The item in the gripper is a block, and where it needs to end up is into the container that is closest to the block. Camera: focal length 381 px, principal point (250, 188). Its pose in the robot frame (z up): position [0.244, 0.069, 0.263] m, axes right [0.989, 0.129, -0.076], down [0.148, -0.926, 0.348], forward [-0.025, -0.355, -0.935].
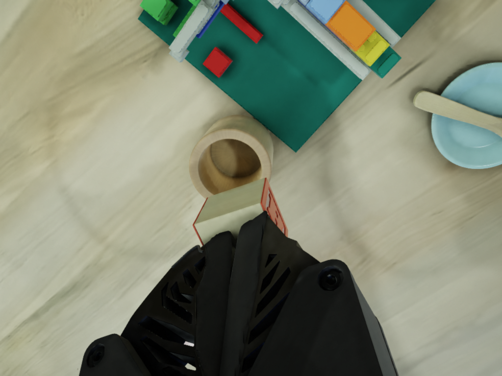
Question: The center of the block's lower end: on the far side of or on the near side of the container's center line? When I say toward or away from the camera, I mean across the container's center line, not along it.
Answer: near side
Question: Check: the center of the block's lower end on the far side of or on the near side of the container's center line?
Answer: near side
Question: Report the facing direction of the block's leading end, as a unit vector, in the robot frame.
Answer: [0.02, 0.03, -1.00]
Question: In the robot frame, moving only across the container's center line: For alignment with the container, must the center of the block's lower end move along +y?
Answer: no
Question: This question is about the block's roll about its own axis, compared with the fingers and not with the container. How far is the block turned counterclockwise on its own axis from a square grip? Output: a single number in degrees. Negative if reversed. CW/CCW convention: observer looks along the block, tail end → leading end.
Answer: -4
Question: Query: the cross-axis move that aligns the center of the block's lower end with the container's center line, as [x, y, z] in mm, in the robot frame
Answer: [-18.9, -8.9, 0.0]
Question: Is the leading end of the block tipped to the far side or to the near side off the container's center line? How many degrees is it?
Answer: near side, 2°
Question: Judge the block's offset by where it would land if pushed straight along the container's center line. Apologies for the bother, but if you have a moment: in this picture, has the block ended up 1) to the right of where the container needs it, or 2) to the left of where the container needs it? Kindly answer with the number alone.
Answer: 1
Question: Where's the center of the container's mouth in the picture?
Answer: (229, 170)
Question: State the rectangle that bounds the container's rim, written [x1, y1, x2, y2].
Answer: [198, 139, 261, 199]
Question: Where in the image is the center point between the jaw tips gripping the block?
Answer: (228, 224)
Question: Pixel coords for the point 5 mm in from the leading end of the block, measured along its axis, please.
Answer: (246, 218)
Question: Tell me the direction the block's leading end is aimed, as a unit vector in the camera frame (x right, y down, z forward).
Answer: [0.10, -0.37, 0.92]
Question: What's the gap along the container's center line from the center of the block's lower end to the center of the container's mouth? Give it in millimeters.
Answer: 87 mm
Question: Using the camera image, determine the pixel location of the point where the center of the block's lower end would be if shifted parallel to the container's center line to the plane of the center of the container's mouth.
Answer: (258, 162)
